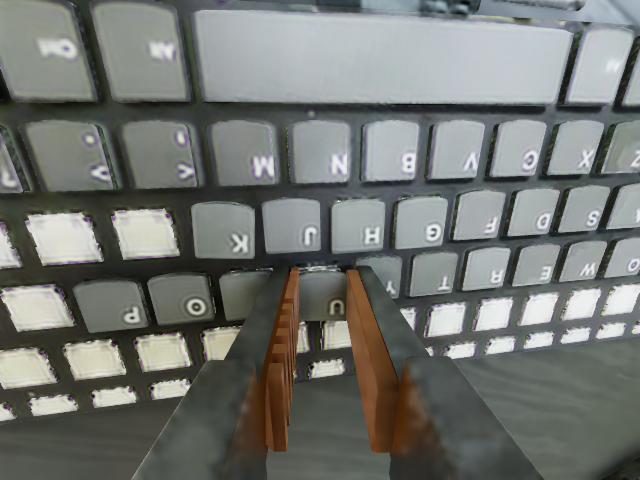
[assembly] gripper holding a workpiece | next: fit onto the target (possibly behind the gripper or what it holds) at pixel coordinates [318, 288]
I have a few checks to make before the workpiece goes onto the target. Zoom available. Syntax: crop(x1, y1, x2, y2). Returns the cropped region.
crop(280, 230, 380, 330)
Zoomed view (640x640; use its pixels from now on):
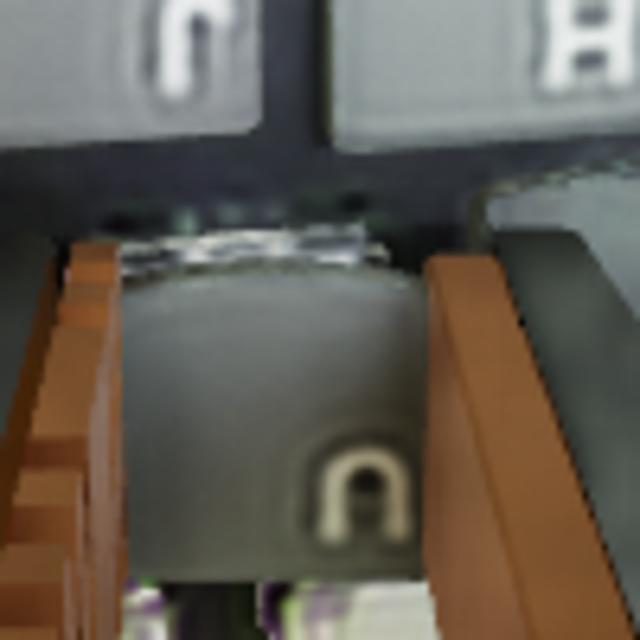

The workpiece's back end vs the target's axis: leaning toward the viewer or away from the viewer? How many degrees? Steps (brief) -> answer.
Leading end at (273, 412)
10 mm back along its center line: (279, 541)
If it were straight, that would be at (312, 543)
The difference has a component of 10.4 px toward the viewer
At about 21.2 px/mm, that's 10.4 / 21.2 = 0.5 mm
Its back end leans asin(0.5 / 10) = 3° that way, so its leading end points away from the viewer
Answer: Toward, 3°

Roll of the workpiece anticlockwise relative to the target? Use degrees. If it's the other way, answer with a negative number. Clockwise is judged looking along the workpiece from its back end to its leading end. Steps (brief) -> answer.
Across its leading end, its midline runs from (104, 410) to (441, 413)
Matched to the target, that would run from (104, 417) to (441, 407)
So it's rolled about 2° clockwise
Answer: -2

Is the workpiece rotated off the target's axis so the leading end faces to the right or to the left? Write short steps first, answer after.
Leading end at (273, 412)
10 mm back along its center line: (279, 541)
If it were straight, that would be at (312, 543)
The difference has a component of 30.6 px to the left
At about 25.34 px/mm, that's 30.6 / 25.34 = 1.2 mm
Its back end leans asin(1.2 / 10) = 7° that way, so its leading end points to the right
Answer: Right
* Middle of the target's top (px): (247, 371)
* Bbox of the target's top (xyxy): [94, 231, 390, 506]
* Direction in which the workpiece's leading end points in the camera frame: [-0.01, -0.30, 0.95]
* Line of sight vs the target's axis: 30°
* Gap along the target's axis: 3.7 mm
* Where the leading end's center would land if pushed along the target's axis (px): (261, 371)
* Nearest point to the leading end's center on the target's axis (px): (259, 412)
